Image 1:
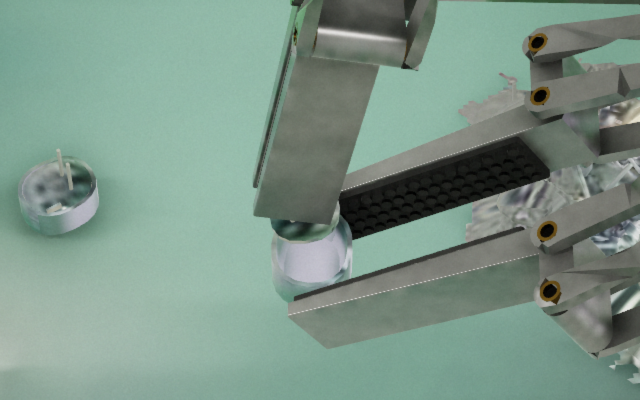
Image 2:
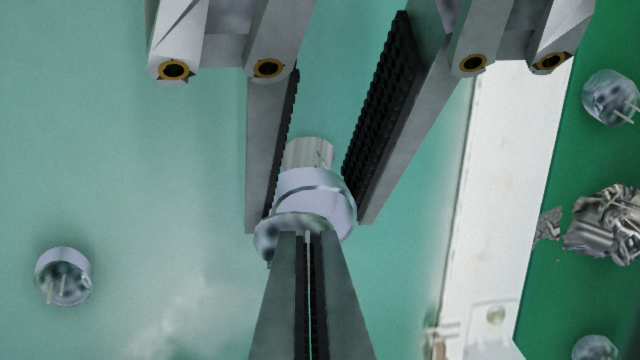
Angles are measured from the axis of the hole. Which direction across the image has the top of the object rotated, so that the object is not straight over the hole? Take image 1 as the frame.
Left

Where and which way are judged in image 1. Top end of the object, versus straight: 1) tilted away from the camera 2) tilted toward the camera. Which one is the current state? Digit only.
1

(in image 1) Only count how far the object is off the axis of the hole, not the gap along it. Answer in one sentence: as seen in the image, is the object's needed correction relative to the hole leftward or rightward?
Its needed correction is rightward.

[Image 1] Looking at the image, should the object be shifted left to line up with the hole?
No

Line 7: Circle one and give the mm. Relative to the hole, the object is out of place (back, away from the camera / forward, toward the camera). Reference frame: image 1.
Back, away from the camera, 7.0 mm
